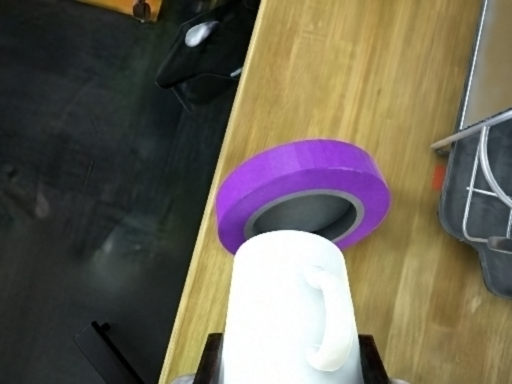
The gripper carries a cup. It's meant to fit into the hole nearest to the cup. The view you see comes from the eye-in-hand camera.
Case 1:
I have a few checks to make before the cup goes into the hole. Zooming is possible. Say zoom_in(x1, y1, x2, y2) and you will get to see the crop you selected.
zoom_in(170, 124, 430, 384)
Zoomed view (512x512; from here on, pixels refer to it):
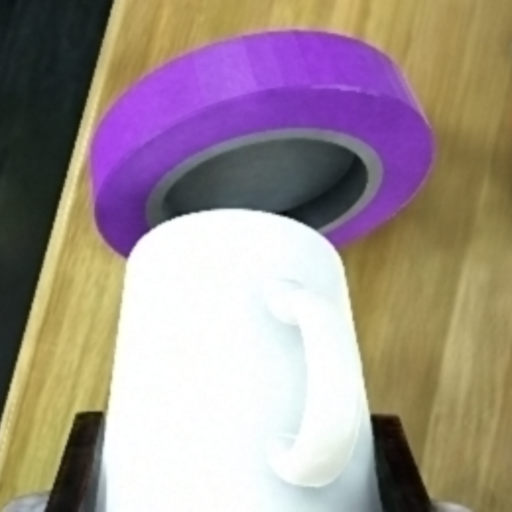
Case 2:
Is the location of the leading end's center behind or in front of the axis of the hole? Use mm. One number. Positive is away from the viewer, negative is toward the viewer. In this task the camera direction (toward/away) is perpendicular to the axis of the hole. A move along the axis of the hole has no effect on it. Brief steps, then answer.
Leading end at (233, 259), hole at (264, 200)
Gap along the axis ≈ 16.0 mm
Pushed straight in, it lands at (224, 216)
Its miss has a component of 6.0 px away from the viewer
Scale that way ≈ 1.5 px/mm
Offset = 6.0 / 1.5 = 4.0 mm
So: 4.0
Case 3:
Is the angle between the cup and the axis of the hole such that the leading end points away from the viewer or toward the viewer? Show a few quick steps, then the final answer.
If it were straight, the cup would be seen about 65° from end-on
It's seen about 59° from end-on
Its rear end leans 65 - 59 = 6° toward the viewer, so its leading end points away from the viewer
So: Away
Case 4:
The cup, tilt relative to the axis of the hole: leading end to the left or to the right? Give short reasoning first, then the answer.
Leading end at (233, 259)
50 mm back along its center line: (238, 421)
If it were straight, that would be at (271, 424)
The difference has a component of 30.0 px to the left
At about 3.69 px/mm, that's 30.0 / 3.69 = 8.1 mm
Its rear end leans asin(8.1 / 50) = 9° that way, so its leading end points to the right
So: Right
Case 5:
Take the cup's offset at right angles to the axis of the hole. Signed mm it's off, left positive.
14.2 mm
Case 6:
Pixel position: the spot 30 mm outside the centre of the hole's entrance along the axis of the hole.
(287, 285)
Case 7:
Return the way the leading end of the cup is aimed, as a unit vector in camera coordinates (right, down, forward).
[0.04, -0.75, 0.66]
